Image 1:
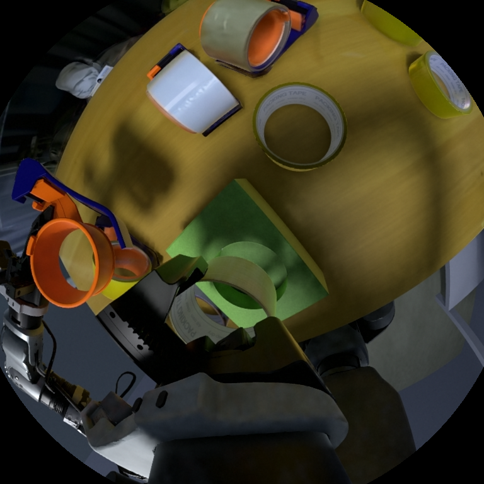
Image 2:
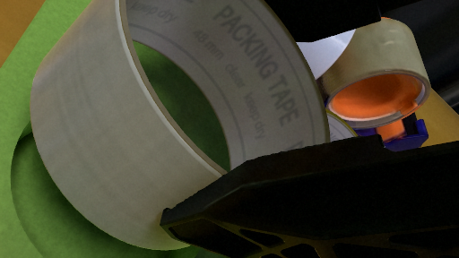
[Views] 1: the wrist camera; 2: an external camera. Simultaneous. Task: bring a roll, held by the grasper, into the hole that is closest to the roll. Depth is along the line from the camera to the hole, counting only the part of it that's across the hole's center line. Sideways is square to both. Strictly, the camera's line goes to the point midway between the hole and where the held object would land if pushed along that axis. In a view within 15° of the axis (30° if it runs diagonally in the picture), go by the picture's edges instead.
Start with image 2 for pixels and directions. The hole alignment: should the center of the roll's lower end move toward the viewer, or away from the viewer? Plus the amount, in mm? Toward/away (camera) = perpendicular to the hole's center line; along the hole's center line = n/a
away, 1 mm

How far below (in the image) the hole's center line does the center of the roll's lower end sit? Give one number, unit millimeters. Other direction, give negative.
-8

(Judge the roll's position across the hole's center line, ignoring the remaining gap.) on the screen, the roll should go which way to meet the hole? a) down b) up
a

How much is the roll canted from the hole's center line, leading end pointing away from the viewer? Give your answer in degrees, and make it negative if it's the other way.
-4

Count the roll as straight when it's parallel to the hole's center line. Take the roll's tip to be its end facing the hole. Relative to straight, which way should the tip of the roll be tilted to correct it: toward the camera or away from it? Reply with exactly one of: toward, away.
away
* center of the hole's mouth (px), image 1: (247, 278)
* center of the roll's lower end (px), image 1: (232, 296)
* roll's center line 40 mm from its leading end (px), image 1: (219, 323)
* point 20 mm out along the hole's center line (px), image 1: (243, 289)
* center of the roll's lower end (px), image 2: (149, 132)
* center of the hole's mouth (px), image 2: (124, 182)
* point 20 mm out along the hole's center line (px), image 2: (150, 162)
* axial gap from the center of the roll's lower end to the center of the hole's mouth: 31 mm
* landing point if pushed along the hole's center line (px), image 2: (109, 166)
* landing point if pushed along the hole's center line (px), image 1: (240, 280)

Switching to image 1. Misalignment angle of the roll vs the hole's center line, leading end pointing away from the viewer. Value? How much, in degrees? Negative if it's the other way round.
5

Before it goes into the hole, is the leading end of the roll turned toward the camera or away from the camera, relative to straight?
away
